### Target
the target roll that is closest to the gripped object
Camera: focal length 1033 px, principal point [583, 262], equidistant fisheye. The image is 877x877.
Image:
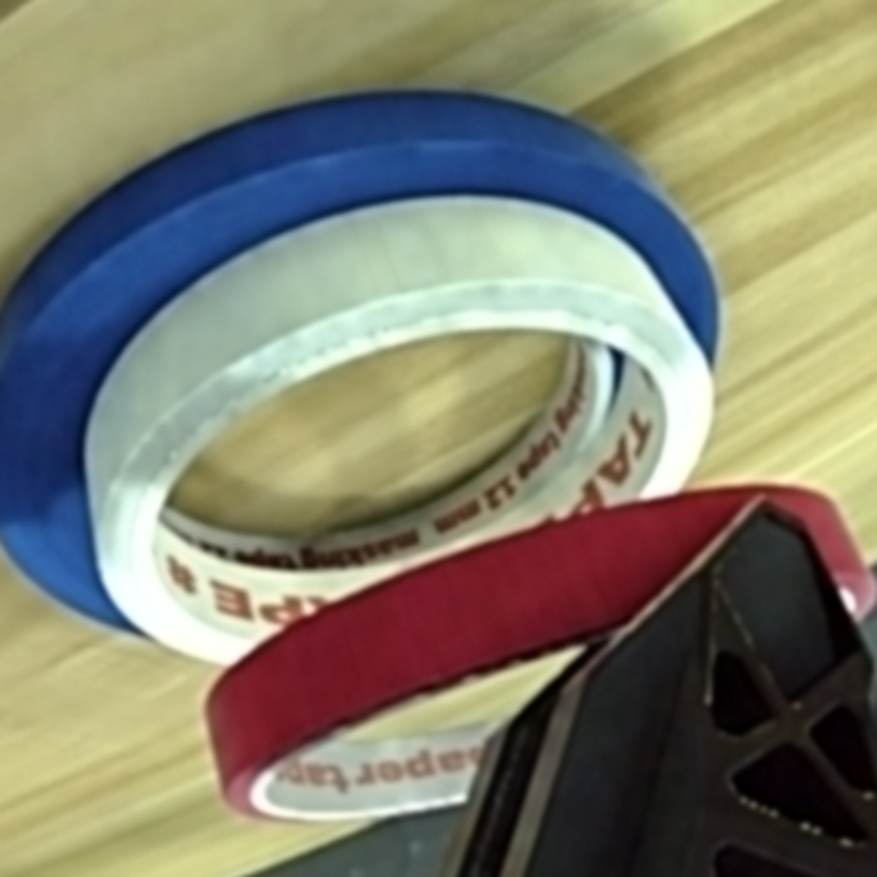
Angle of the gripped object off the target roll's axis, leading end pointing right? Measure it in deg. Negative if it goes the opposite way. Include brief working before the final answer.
Leading end at [533, 646]
10 mm back along its center line: [558, 716]
If it were straight, that would be at [562, 712]
The difference has a component of 5.7 px left
At about 7.91 px/mm, that's 5.7 / 7.91 = 0.7 mm
Its tail end leans asin(0.7 / 10) = 4° that way, so its leading end points right
=> 4

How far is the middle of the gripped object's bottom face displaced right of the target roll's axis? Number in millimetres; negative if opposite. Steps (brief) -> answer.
Leading end at [533, 646], target roll at [429, 521]
Gap along the axis ≈ 23.2 mm
Pushed straight on, it lands at [472, 505]
Its miss has a component of 46.5 px right
Scale that way ≈ 7.08 px/mm
Offset = 46.5 / 7.08 = 6.6 mm
=> 6.6

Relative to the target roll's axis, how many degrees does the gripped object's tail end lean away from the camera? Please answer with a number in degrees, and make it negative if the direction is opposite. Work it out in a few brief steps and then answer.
Leading end at [533, 646]
10 mm back along its center line: [558, 716]
If it were straight, that would be at [562, 712]
The difference has a component of 2.8 px away from the camera
At about 2.35 px/mm, that's 2.8 / 2.35 = 1.2 mm
Its tail end leans asin(1.2 / 10) = 7° that way, so its leading end points towards the camera
=> 7

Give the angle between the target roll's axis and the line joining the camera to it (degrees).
60 degrees

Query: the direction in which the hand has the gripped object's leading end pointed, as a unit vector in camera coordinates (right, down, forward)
[-0.33, -0.76, 0.56]

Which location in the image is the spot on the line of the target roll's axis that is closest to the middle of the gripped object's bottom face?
[486, 664]
